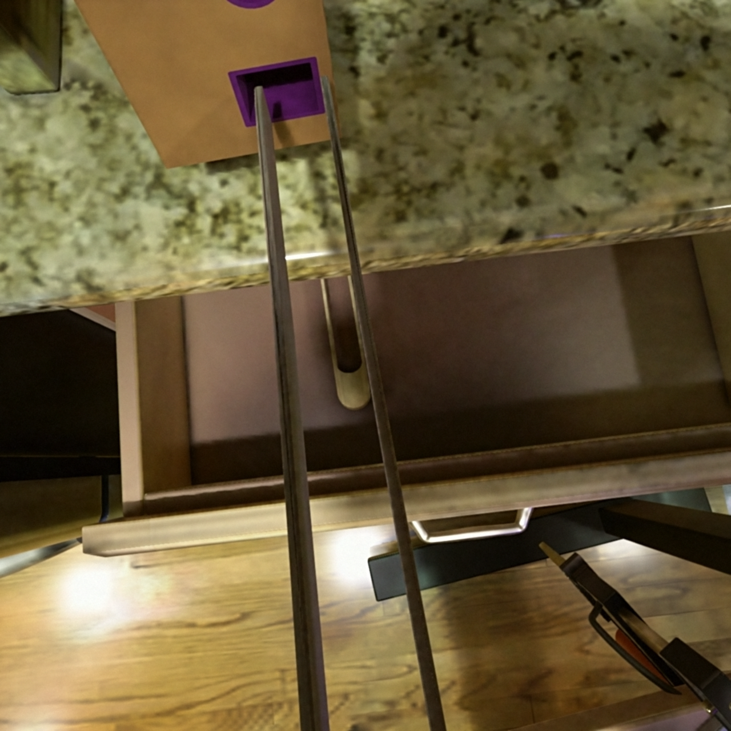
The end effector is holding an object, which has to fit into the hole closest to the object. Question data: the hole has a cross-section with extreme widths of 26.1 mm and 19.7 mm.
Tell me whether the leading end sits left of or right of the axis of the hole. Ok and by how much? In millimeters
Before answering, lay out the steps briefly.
Leading end at x=295, y=101, hole at x=279, y=93
Gap along the axis ≈ 10.2 mm
Pushed straight in, it lands at x=292, y=81
Its miss has a component of 14.7 px right
Scale that way ≈ 2.81 px/mm
Offset = 14.7 / 2.81 = 5.2 mm
So: Right, 5.2 mm
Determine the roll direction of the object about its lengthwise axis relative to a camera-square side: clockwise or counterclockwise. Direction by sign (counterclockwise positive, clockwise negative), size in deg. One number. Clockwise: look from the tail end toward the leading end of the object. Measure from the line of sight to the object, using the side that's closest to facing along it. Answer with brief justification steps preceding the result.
Across its leading end, its midline runs from x=260, y=107 to x=330, y=95
Square to the camera, that would run from x=259, y=104 to x=330, y=98
So it's rolled about 4° counterclockwise
So: 4
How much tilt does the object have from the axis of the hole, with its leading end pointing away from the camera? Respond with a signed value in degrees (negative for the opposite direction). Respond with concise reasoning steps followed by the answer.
If it were straight, the object would be seen about 39° from end-on
It's seen about 34° from end-on
Its tail end leans 39 - 34 = 5° towards the camera, so its leading end points away from the camera
So: 5
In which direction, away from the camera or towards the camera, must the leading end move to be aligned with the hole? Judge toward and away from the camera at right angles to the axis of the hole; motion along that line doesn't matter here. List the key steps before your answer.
Leading end at x=295, y=101, hole at x=279, y=93
Gap along the axis ≈ 10.2 mm
Pushed straight in, it lands at x=292, y=81
Its miss has a component of 10.9 px towards the camera
Scale that way ≈ 2.53 px/mm
Offset = 10.9 / 2.53 = 4.3 mm
So: Away
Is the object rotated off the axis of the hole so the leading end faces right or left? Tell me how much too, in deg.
Right, 1°
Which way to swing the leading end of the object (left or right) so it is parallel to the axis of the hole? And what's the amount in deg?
Left, 1°
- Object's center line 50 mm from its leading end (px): x=308, y=205
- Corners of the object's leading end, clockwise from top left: x=254, y=84, x=327, y=73, x=333, y=116, x=265, y=127
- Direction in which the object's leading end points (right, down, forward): [-0.14, -0.86, 0.48]
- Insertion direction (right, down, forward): [-0.16, -0.90, 0.41]
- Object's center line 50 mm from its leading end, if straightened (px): x=313, y=214
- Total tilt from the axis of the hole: 5°
